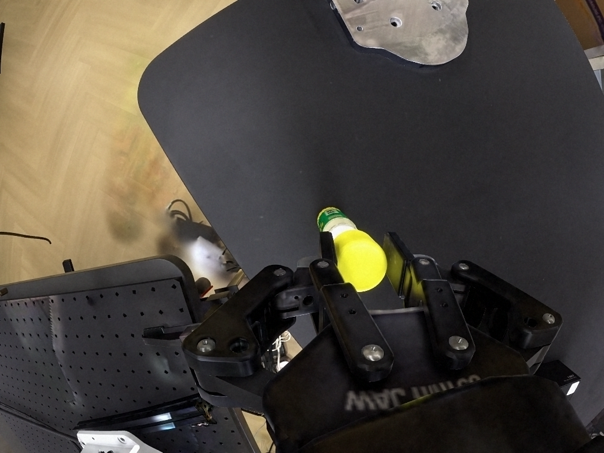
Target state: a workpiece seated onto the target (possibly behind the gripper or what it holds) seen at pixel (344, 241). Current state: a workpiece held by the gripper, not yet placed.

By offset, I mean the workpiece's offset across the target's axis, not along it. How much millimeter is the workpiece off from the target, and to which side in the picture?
1.4 mm to the right

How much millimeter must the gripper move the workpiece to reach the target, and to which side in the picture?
1.4 mm to the left

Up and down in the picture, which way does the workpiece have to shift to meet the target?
Up

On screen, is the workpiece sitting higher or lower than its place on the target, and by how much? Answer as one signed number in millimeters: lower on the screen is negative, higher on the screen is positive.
-1.2 mm
